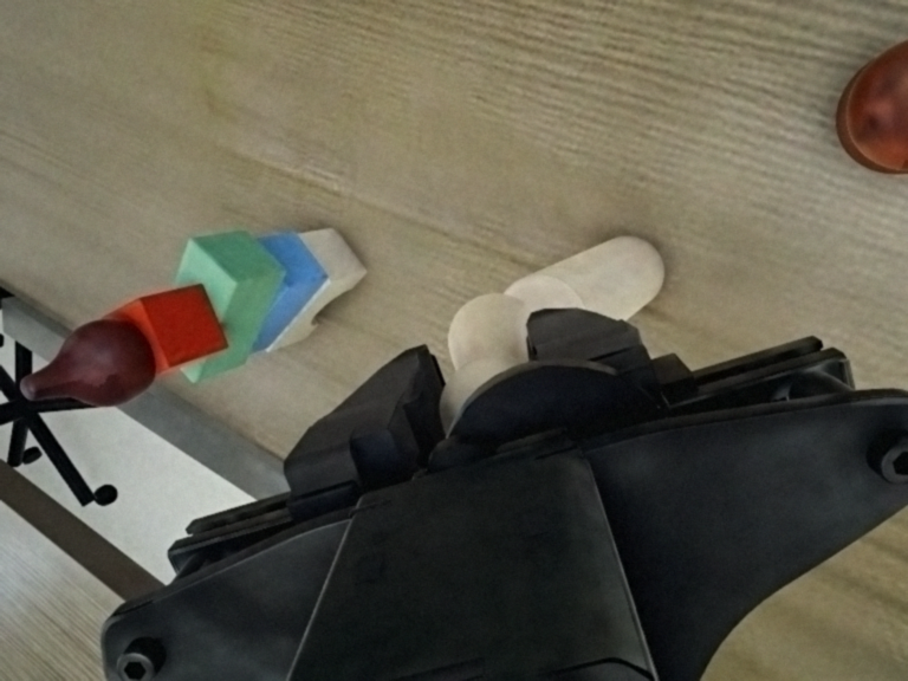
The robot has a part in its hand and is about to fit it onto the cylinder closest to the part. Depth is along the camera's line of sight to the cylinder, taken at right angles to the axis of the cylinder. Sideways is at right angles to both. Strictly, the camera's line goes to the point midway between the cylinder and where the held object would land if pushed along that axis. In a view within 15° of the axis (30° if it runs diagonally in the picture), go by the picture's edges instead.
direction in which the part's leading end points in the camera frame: [0.06, -0.27, 0.96]

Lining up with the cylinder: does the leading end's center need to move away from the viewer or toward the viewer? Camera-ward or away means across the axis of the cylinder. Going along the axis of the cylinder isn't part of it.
away

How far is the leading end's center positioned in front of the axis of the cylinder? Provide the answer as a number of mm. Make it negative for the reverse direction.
2
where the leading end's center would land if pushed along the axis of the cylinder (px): (540, 314)
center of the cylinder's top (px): (539, 325)
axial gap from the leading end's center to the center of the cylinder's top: 29 mm
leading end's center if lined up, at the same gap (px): (494, 352)

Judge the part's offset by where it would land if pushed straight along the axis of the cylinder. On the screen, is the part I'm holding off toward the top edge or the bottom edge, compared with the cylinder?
top

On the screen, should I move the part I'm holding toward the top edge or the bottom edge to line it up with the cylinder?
bottom
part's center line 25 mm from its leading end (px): (495, 370)

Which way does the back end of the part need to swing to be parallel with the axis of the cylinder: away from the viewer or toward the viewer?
away

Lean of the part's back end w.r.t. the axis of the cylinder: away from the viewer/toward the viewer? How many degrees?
toward, 23°
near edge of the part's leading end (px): (534, 311)
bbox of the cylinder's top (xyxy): [494, 276, 587, 373]
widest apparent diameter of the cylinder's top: 100 px
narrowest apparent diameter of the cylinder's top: 89 px
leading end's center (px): (495, 339)
